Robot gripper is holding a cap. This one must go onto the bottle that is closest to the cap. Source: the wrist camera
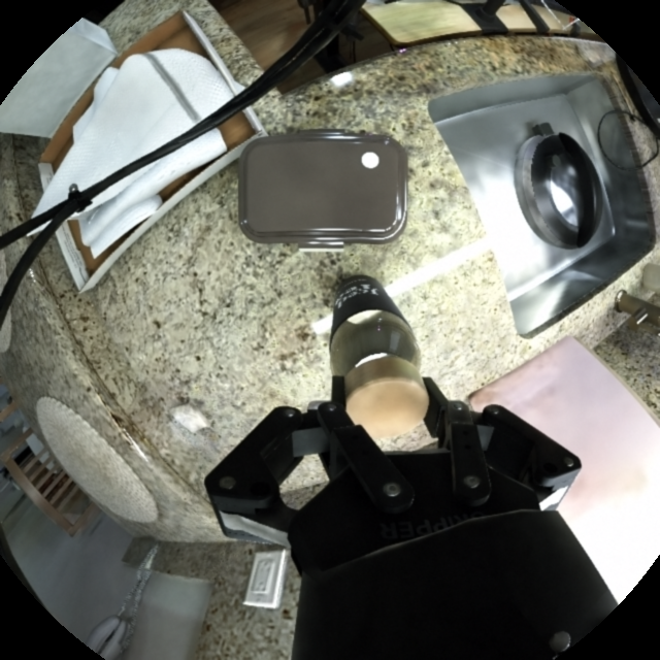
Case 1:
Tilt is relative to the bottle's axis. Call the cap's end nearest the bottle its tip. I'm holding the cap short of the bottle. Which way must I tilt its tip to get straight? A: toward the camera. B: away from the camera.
B
